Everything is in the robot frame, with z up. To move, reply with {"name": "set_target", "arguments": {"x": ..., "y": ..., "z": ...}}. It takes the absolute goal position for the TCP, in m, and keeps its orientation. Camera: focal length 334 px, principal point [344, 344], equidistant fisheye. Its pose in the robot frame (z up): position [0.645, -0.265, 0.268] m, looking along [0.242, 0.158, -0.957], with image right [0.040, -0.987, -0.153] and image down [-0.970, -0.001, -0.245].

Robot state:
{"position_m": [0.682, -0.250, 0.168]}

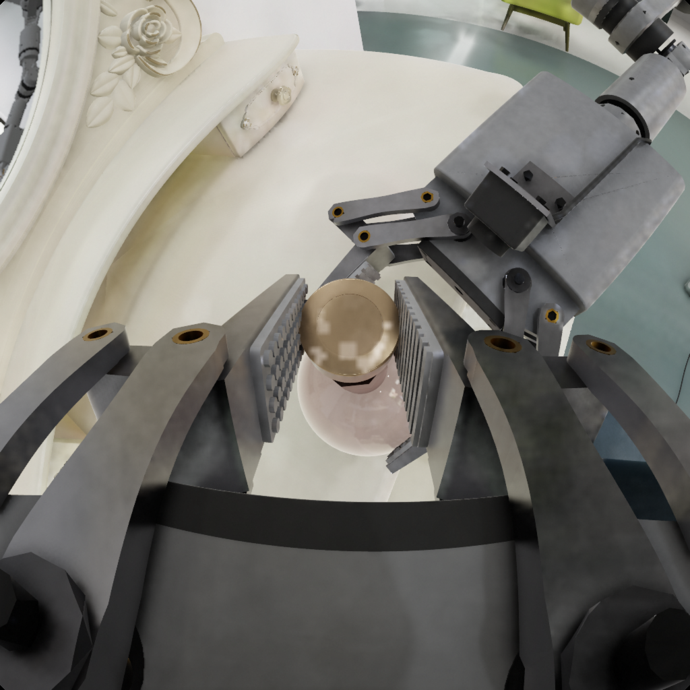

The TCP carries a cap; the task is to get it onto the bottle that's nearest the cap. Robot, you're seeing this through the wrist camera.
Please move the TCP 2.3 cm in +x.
{"name": "set_target", "arguments": {"x": 0.705, "y": -0.250, "z": 0.168}}
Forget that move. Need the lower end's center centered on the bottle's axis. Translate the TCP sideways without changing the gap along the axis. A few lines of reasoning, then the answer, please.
Now at [0.682, -0.250, 0.168]
Move by [-0.004, 0.000, 0.000]
x: 0.682 - 0.004 = 0.678
y: -0.250 + 0.000 = -0.250
z: 0.168 + 0.000 = 0.168
So: {"name": "set_target", "arguments": {"x": 0.678, "y": -0.250, "z": 0.168}}
